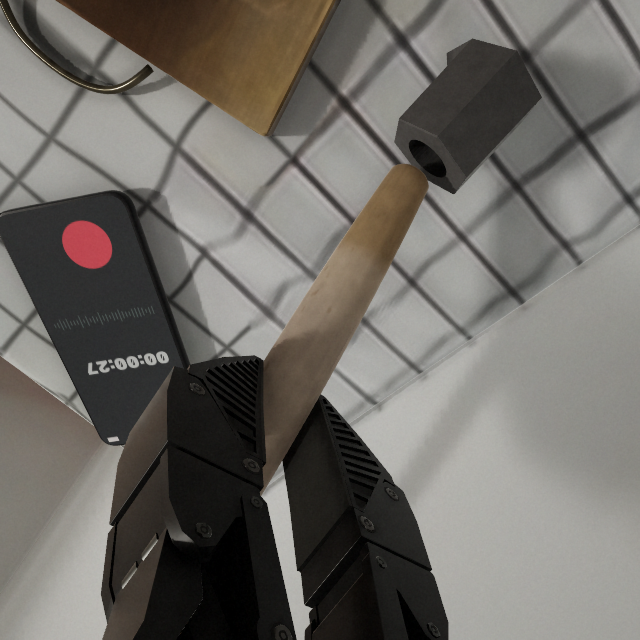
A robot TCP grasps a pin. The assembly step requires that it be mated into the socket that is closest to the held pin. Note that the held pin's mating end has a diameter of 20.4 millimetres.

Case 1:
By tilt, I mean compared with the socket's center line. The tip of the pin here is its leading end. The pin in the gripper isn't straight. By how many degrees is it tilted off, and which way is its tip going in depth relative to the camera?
12°, tip away from the camera

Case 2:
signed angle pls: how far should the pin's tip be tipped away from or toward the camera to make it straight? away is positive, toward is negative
-12°

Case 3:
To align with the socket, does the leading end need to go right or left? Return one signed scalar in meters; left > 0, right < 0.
-0.0002

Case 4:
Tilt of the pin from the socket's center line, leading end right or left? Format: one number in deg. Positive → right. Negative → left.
-11
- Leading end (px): (412, 174)
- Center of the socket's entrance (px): (427, 159)
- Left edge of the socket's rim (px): (409, 141)
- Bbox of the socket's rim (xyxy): [408, 139, 446, 177]
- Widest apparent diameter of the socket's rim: 49 px
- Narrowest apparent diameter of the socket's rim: 20 px
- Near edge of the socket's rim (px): (434, 151)
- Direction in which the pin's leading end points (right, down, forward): [0.51, -0.85, 0.15]
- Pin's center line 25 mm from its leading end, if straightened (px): (372, 217)
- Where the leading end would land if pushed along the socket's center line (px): (426, 158)
